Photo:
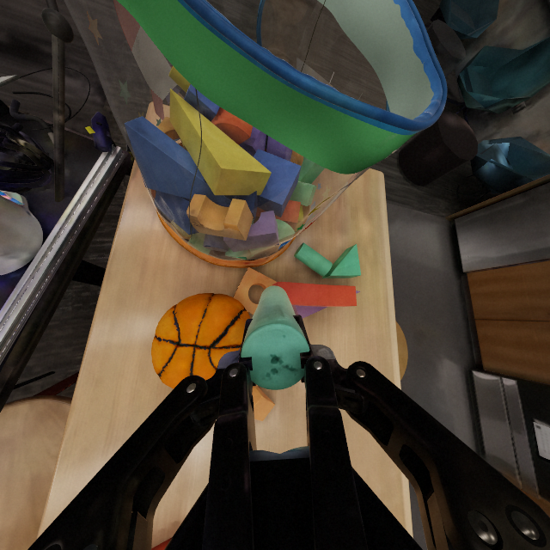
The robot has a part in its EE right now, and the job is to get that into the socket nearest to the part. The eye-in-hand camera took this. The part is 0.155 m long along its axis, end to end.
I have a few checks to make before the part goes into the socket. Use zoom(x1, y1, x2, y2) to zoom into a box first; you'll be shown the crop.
zoom(220, 230, 380, 390)
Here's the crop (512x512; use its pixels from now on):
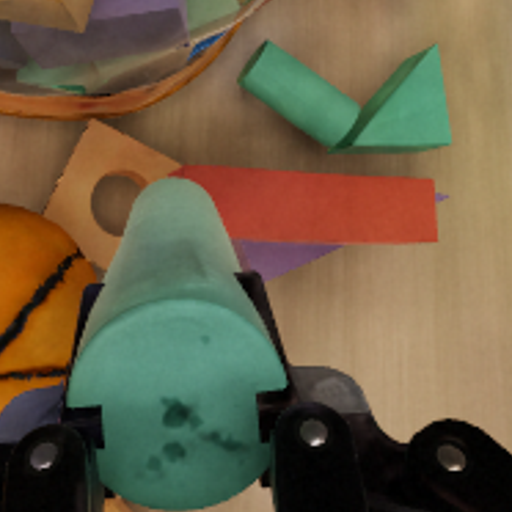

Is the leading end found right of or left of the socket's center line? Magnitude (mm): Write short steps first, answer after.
Leading end at [174, 220], socket at [123, 202]
Gap along the axis ≈ 94.9 mm
Pushed straight in, it lands at [130, 231]
Its miss has a component of 7.7 px right
Scale that way ≈ 1.69 px/mm
Offset = 7.7 / 1.69 = 4.6 mm
Final answer: Right, 4.6 mm

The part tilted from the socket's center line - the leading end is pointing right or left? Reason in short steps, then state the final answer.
Leading end at [174, 220]
50 mm back along its center line: [174, 248]
If it were straight, that would be at [212, 210]
The difference has a component of 35.5 px left
At about 2.76 px/mm, that's 35.5 / 2.76 = 12.9 mm
Its tail end leans asin(12.9 / 50) = 15° that way, so its leading end points right
Final answer: Right

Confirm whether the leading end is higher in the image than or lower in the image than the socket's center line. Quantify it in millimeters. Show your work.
Leading end at [174, 220], socket at [123, 202]
Gap along the axis ≈ 94.9 mm
Pushed straight in, it lands at [130, 231]
Its miss has a component of 28.4 px down in the image
Scale that way ≈ 1.73 px/mm
Offset = 28.4 / 1.73 = 16.4 mm
Final answer: Lower, 16.4 mm

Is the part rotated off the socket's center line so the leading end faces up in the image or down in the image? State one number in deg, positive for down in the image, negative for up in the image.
-15
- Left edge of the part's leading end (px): [130, 216]
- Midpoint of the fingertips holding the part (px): [174, 307]
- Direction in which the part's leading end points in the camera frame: [0.00, -0.07, 1.00]
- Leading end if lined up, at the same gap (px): [164, 181]
